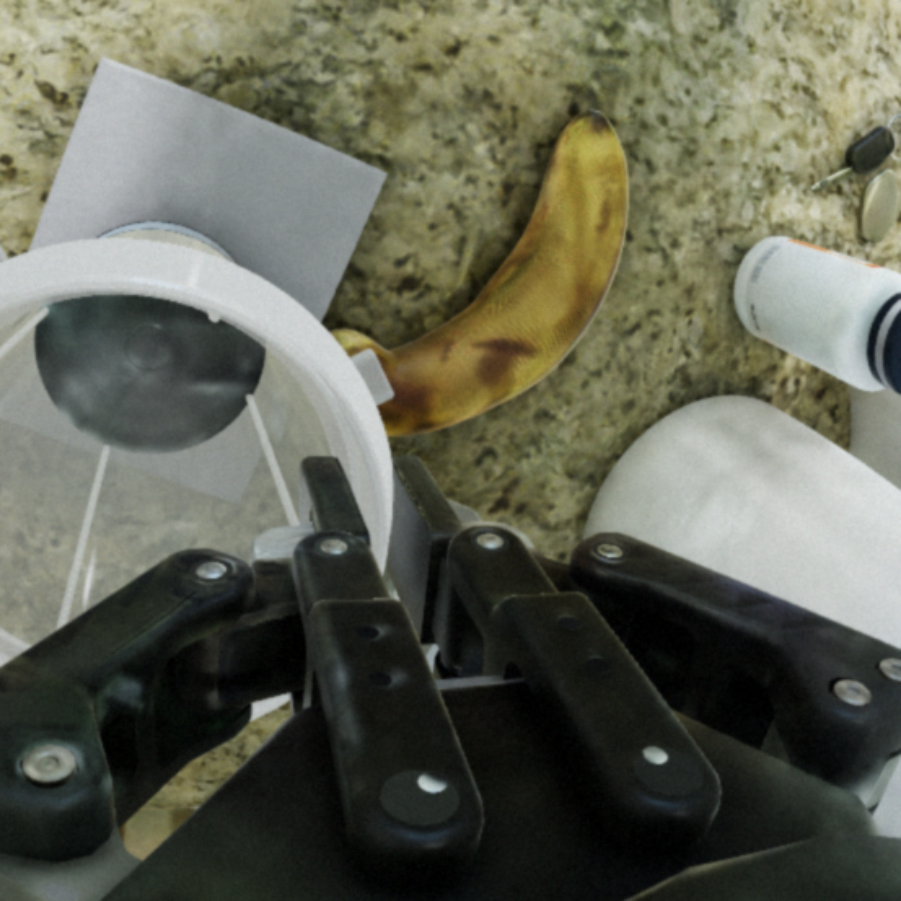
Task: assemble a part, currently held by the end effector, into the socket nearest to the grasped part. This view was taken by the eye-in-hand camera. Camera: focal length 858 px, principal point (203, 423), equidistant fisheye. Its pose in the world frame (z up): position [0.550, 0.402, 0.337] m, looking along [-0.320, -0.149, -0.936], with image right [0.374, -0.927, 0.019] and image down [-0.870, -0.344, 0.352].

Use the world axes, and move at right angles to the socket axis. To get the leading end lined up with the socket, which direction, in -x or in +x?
-x
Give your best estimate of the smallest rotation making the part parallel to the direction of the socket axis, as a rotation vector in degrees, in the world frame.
[0, 1, 0]
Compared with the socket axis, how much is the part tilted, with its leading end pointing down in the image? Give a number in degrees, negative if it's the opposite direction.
-1
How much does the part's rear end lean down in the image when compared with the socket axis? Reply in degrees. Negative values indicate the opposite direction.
+1
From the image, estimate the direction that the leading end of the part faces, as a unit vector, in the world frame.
[0.02, 0.00, -1.00]
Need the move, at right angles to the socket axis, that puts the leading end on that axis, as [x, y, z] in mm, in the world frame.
[-4.7, -1.0, 0.0]
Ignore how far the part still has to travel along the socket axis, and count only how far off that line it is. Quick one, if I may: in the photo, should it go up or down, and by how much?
Down, 4.7 mm
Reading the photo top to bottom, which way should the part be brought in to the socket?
Toward the bottom
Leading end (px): (153, 321)
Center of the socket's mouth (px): (153, 323)
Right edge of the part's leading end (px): (254, 320)
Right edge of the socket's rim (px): (256, 322)
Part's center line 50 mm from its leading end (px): (146, 364)
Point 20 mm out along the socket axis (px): (151, 337)
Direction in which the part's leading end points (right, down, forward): [-0.01, -0.37, 0.93]
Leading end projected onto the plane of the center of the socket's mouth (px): (155, 311)
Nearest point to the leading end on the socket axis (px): (151, 334)
